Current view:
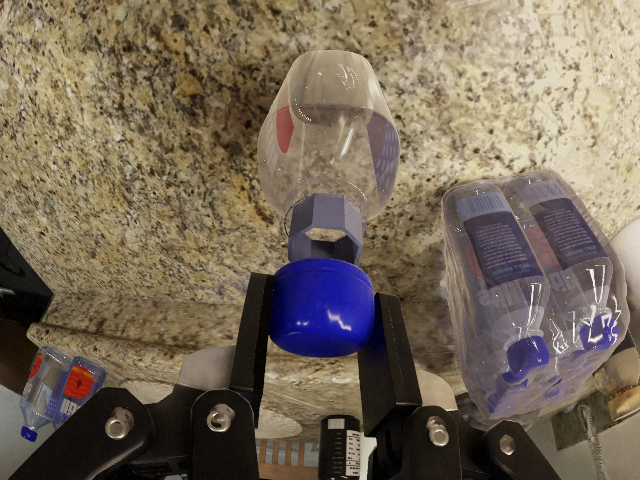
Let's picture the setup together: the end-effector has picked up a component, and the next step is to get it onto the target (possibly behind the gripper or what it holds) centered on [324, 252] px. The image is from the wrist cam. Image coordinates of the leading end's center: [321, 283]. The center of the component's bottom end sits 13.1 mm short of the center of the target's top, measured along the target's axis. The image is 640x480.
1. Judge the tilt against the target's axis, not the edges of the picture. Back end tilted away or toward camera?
away
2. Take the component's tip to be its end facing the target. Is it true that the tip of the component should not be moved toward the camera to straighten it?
Yes
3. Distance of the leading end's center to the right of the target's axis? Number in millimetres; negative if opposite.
-0.3
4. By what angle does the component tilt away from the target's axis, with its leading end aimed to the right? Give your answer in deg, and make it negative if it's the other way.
0
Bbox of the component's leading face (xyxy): [272, 255, 371, 305]
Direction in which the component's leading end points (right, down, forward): [0.05, -0.80, 0.60]
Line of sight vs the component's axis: 61°
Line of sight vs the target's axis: 47°
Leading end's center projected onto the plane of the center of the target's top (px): [323, 252]
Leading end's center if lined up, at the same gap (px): [322, 283]
